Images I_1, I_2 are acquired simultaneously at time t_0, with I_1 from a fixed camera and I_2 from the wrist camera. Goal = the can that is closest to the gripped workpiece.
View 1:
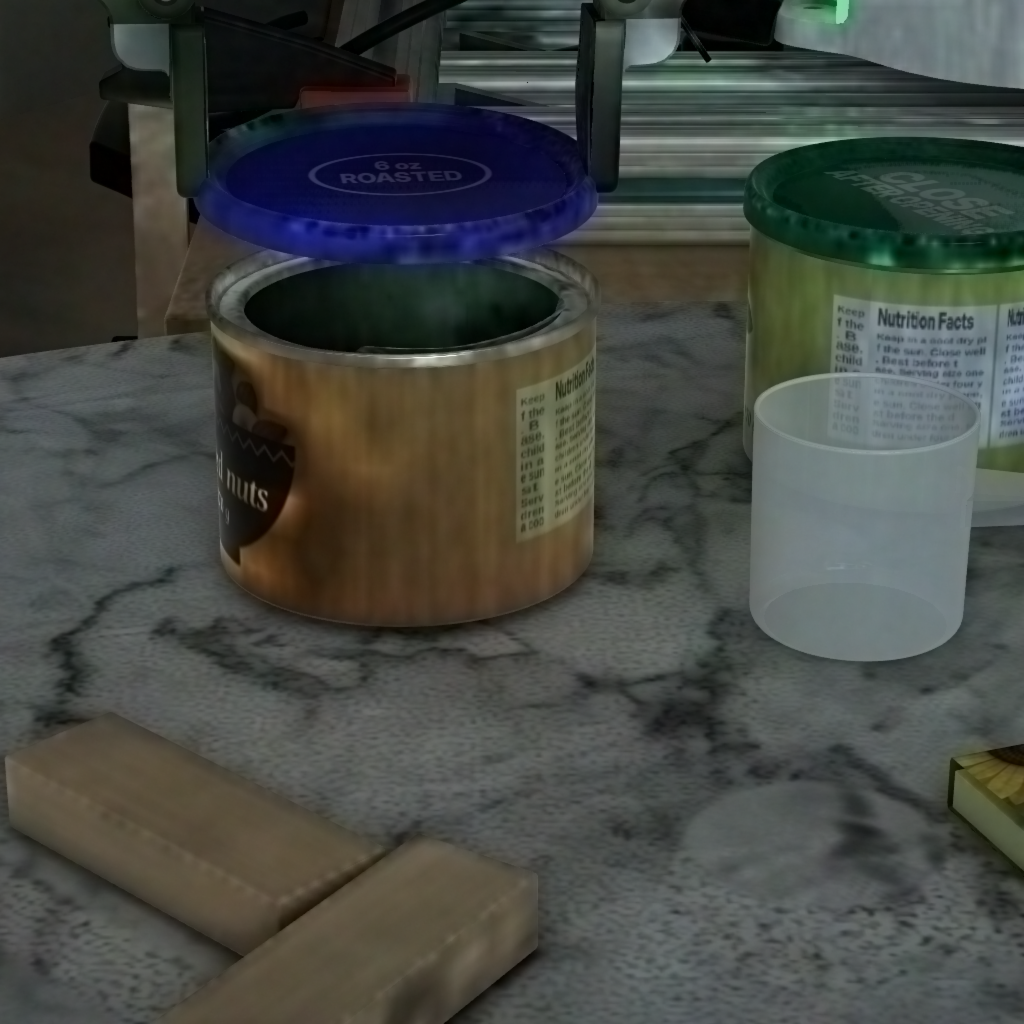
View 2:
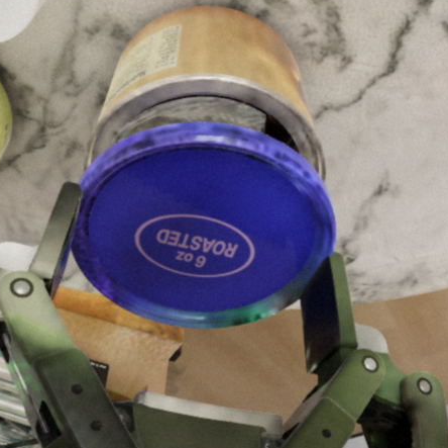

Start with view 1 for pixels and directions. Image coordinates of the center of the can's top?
(403, 288)

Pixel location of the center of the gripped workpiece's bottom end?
(396, 194)

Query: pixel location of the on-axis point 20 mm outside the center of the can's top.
(401, 199)

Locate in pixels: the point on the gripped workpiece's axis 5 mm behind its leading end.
(396, 172)

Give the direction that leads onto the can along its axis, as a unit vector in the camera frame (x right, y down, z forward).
[0.00, 0.92, 0.39]

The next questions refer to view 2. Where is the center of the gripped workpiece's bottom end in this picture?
(201, 234)

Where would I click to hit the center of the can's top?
(204, 184)

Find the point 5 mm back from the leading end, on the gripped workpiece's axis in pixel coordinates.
(200, 245)

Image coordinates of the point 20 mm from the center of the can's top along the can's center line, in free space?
(202, 225)

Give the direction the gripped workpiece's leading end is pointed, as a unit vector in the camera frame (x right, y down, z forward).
[0.10, -0.51, 0.85]

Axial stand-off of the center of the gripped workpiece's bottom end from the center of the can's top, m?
0.020 m

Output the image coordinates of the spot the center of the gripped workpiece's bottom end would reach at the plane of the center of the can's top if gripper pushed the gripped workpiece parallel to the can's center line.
(203, 194)

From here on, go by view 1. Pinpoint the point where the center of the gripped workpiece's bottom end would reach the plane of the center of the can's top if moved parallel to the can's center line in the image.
(397, 282)

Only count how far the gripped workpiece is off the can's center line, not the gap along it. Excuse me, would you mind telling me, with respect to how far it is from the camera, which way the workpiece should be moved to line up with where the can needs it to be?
Nearer the camera

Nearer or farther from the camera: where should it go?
nearer

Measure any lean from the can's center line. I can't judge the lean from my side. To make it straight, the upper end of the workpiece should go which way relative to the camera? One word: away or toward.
away

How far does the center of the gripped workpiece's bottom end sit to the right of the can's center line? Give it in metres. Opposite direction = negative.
-0.001

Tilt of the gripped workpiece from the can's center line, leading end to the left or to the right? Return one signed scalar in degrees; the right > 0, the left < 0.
-1

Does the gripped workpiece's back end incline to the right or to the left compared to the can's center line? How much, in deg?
1 degree right

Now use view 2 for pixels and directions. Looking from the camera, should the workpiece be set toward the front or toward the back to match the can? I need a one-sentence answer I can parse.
It should be set toward the front.

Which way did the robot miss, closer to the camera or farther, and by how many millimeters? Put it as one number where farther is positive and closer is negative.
+4 mm
